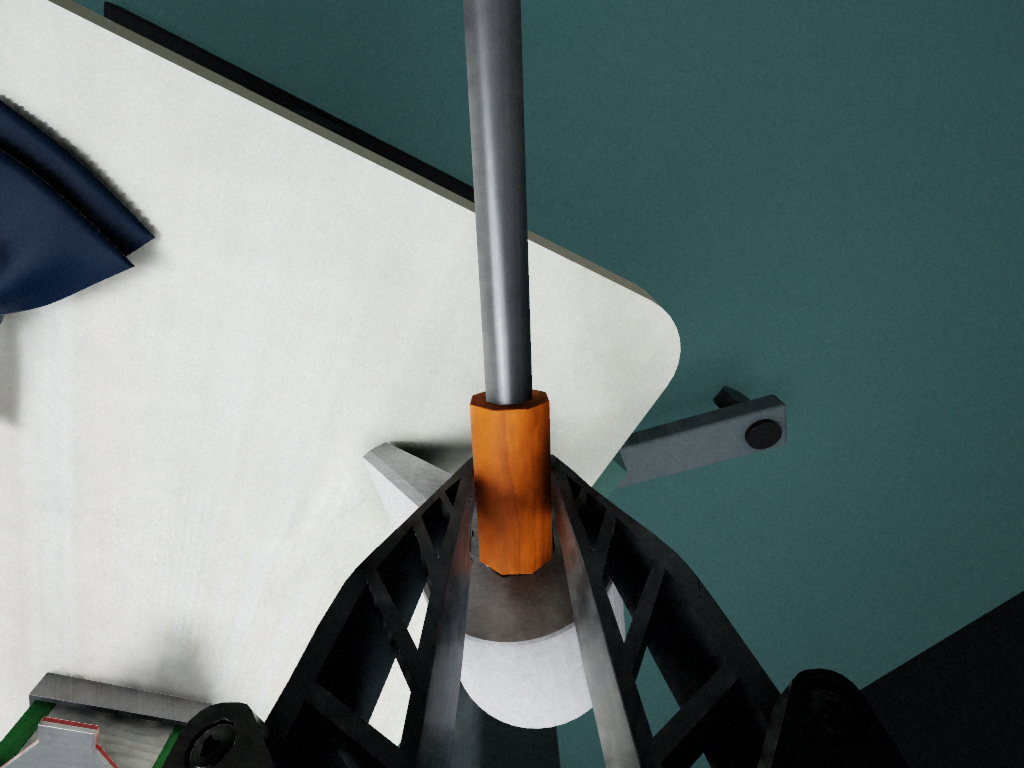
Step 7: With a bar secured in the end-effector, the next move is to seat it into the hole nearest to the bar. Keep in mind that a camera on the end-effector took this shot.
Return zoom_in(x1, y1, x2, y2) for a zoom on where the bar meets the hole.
zoom_in(320, 240, 710, 630)
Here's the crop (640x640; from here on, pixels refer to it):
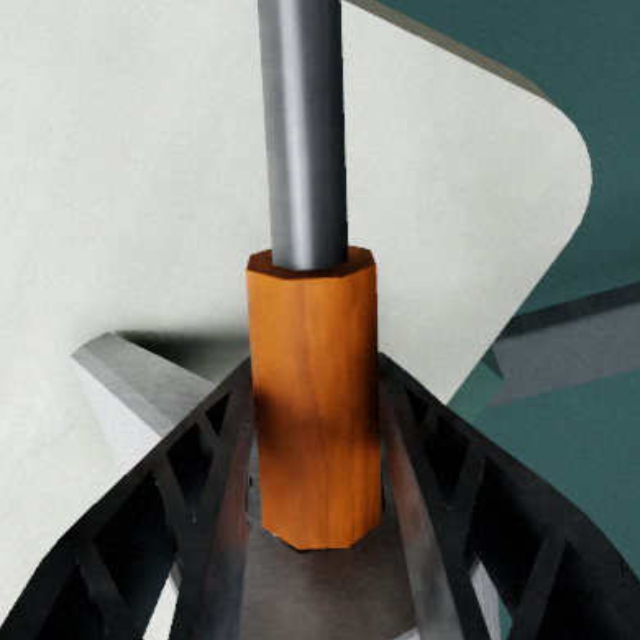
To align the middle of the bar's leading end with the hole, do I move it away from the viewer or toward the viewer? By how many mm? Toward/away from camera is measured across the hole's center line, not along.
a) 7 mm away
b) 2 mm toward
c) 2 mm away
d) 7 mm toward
a
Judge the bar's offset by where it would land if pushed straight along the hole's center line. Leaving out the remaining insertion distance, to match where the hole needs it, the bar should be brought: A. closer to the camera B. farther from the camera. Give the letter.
B
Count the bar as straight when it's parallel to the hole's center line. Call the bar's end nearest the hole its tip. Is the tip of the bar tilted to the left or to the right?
The tip is tilted to the left.
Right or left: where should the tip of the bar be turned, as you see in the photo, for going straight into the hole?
right
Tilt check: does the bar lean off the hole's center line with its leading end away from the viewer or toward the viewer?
Toward
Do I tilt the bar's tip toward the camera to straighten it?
No.
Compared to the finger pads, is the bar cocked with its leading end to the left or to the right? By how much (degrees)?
Left, 0.4 degrees
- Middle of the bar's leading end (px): [321, 510]
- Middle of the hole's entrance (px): [322, 496]
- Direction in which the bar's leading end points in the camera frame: [0.04, 0.97, 0.25]
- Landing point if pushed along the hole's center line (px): [326, 531]
